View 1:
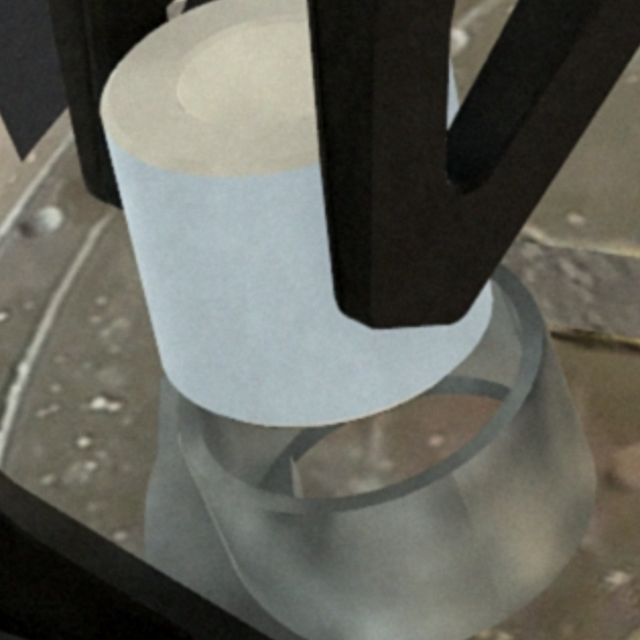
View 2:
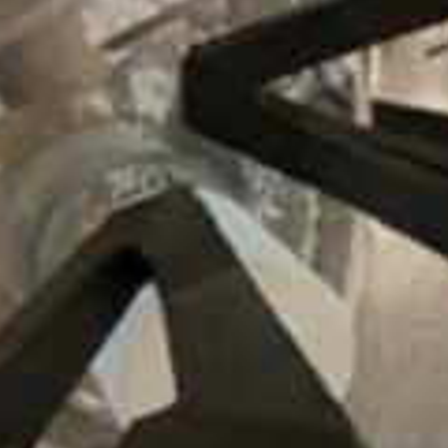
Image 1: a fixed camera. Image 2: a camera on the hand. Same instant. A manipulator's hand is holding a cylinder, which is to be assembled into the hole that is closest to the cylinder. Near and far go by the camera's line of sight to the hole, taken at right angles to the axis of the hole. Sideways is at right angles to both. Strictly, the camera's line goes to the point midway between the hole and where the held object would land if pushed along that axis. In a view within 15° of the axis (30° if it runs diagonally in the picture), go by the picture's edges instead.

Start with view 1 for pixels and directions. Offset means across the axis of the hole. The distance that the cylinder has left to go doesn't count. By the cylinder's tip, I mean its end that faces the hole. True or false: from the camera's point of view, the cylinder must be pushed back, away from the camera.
False

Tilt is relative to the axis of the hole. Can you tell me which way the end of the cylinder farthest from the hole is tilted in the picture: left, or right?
Right

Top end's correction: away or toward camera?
toward

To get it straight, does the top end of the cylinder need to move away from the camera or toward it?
Toward

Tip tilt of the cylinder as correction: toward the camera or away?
As correction, the tip should be tilted 6.2° away from the camera.

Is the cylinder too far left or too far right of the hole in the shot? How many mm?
Left, 1.4 mm

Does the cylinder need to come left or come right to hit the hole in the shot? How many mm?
Right, 1.4 mm
